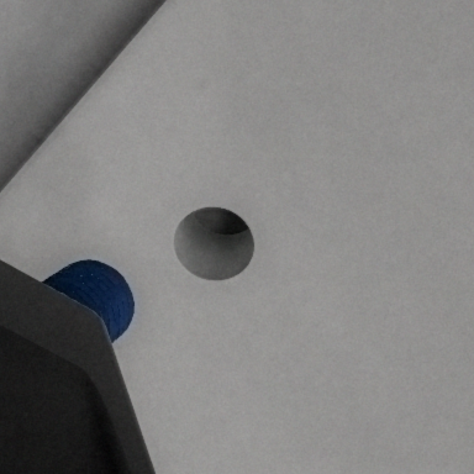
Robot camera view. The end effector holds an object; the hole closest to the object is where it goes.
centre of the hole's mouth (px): [213, 244]
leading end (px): [93, 300]
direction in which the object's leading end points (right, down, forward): [0.44, -0.22, 0.87]
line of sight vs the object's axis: 27.7°
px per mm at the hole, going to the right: 8.8
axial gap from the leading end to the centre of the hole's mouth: 26.9 mm
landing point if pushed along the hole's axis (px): [142, 201]

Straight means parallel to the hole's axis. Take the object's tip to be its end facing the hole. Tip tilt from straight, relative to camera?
4.3° away from the camera.

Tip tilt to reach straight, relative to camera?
4.3° toward the camera.

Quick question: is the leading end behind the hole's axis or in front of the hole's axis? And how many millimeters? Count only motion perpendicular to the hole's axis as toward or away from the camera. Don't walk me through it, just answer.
in front, 1.8 mm

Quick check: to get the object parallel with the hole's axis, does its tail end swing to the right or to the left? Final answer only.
right

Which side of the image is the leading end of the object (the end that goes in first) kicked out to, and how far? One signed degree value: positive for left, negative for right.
-11.6°
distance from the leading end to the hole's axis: 9.5 mm
